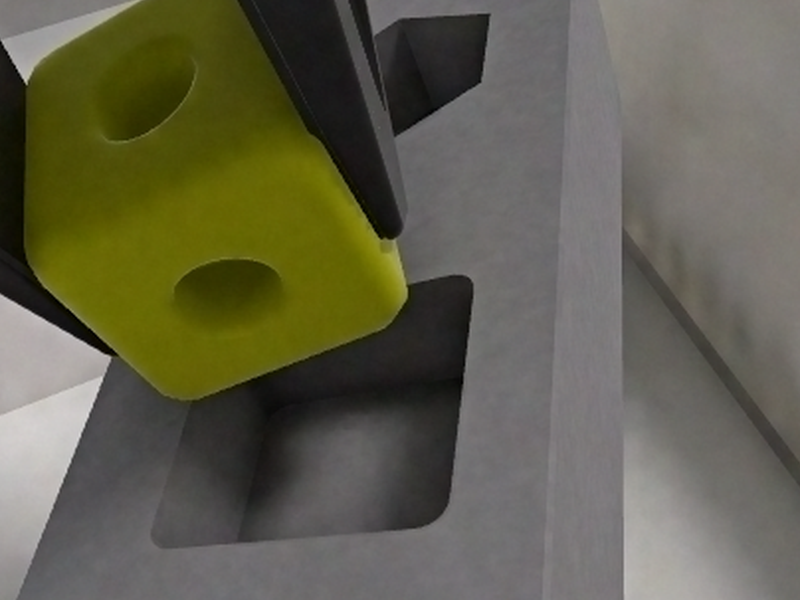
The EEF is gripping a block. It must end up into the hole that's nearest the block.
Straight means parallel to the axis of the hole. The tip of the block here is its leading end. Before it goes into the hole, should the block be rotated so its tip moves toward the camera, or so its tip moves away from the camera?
It should be rotated so its tip moves toward the camera.
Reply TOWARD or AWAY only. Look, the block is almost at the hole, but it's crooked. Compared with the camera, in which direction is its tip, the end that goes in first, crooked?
AWAY
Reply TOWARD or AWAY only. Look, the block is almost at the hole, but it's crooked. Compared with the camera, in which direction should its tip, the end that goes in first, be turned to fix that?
TOWARD
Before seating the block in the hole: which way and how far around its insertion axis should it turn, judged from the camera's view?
clockwise 13.8°
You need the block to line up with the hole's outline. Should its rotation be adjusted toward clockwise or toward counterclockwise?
It should be adjusted toward clockwise.
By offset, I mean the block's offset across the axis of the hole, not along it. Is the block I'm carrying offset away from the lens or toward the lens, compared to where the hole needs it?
It's offset away from the lens.
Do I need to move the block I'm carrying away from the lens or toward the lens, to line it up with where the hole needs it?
I need to move it toward the lens.
